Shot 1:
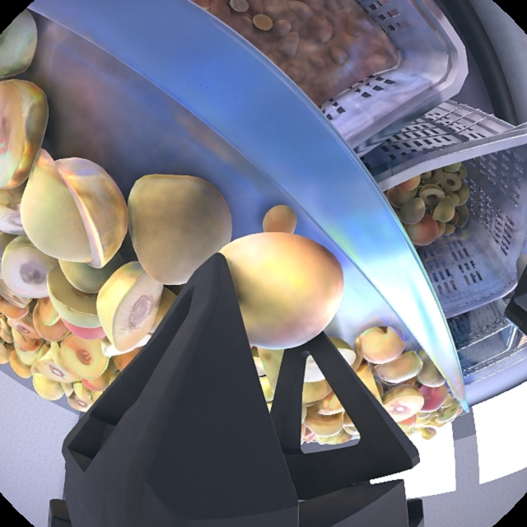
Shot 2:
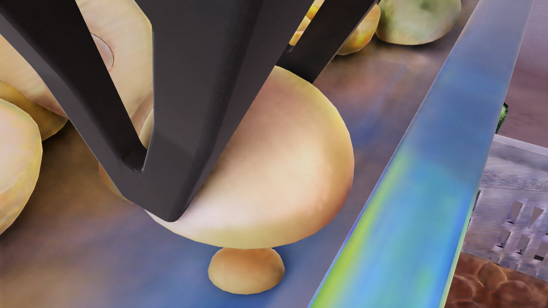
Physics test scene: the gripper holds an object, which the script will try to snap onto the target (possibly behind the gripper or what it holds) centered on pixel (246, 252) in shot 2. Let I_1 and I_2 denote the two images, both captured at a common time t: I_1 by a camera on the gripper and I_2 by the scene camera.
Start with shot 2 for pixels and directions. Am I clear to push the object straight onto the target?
Yes. It's lined up and straight, so slide it straight on.
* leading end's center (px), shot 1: (275, 285)
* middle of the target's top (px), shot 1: (279, 232)
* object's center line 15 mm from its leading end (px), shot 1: (274, 316)
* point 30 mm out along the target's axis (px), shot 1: (276, 277)
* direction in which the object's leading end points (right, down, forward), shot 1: [0.05, -0.71, 0.70]
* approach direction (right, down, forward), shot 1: [0.08, -0.72, 0.69]
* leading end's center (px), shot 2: (244, 164)
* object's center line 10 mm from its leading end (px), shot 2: (244, 133)
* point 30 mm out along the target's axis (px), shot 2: (244, 176)
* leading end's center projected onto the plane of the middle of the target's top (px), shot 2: (246, 251)
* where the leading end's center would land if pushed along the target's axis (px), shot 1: (278, 232)
